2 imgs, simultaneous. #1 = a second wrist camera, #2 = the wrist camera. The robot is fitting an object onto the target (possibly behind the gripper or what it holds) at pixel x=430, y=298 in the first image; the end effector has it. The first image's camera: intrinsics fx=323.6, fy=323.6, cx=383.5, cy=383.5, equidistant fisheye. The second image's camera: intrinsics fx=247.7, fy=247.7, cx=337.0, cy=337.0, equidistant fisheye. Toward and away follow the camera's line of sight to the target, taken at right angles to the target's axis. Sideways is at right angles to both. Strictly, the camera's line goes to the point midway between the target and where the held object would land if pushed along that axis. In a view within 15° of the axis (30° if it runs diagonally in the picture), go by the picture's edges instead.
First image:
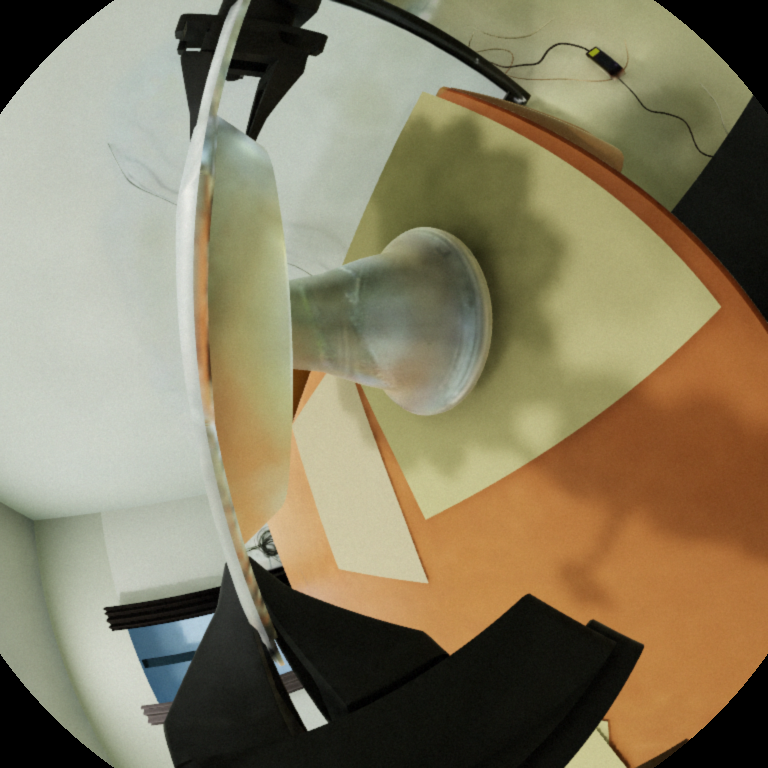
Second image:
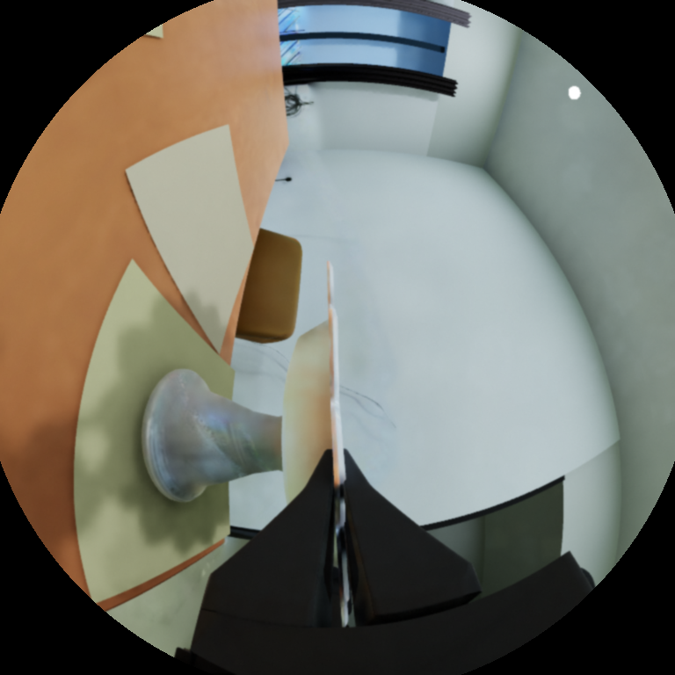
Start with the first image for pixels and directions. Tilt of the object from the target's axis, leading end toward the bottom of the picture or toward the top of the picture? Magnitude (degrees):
0 degrees

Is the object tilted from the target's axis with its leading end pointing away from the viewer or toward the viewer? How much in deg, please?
1 degree toward

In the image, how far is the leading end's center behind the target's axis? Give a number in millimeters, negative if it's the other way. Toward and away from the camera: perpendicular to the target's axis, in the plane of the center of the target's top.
0
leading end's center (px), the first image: (418, 321)
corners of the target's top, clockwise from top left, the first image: (422, 90), (722, 307), (425, 520), (324, 307)
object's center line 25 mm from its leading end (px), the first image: (391, 321)
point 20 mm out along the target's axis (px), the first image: (410, 297)
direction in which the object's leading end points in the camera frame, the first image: [0.83, -0.12, 0.54]
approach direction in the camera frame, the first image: [0.82, -0.13, 0.55]
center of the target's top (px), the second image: (180, 447)
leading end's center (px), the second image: (184, 435)
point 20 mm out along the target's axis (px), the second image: (195, 449)
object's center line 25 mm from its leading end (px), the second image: (204, 438)
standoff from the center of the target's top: 12 mm
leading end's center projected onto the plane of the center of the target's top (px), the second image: (175, 434)
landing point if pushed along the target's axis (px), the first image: (430, 321)

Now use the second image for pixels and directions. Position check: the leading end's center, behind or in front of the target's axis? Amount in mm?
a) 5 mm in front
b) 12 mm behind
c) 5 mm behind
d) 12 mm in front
d

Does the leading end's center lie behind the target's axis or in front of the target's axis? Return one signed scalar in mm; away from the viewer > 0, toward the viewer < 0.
-12
